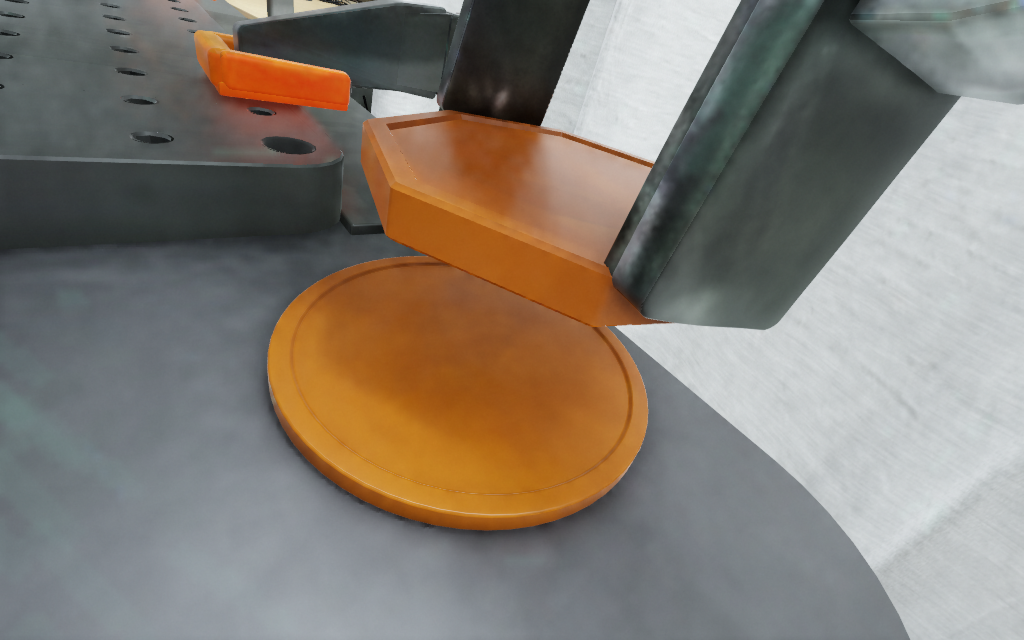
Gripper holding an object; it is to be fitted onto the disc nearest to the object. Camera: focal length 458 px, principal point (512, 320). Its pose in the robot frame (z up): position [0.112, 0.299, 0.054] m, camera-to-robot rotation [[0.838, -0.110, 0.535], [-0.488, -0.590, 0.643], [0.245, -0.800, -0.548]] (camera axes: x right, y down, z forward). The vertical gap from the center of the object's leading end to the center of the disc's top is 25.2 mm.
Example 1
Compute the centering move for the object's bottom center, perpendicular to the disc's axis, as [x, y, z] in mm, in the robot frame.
[-12.6, -1.8, 0.0]

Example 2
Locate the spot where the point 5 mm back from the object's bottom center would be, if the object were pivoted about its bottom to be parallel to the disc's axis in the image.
(573, 184)

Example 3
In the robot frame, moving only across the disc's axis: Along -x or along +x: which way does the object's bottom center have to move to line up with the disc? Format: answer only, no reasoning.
-x

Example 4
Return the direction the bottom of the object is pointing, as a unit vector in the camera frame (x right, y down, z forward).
[-0.24, 0.81, 0.54]

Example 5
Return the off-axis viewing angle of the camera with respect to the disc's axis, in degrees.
52

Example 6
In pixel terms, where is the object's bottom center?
(564, 213)

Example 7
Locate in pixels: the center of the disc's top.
(473, 346)

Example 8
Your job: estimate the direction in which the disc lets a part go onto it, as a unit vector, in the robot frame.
[0.00, 0.00, -1.00]

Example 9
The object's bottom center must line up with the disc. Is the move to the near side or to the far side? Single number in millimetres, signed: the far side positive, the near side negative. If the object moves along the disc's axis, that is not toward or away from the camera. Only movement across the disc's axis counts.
-9.3

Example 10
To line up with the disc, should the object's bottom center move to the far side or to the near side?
near side

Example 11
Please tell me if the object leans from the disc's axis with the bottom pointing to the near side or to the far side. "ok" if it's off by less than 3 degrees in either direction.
ok

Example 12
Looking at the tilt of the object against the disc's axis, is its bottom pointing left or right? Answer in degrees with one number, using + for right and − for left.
+1

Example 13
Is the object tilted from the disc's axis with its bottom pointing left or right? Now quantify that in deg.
1 degree right

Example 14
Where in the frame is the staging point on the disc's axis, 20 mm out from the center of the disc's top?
(498, 248)

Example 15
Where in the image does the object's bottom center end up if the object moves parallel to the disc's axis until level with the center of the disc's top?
(525, 331)

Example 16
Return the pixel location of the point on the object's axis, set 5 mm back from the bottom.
(573, 184)
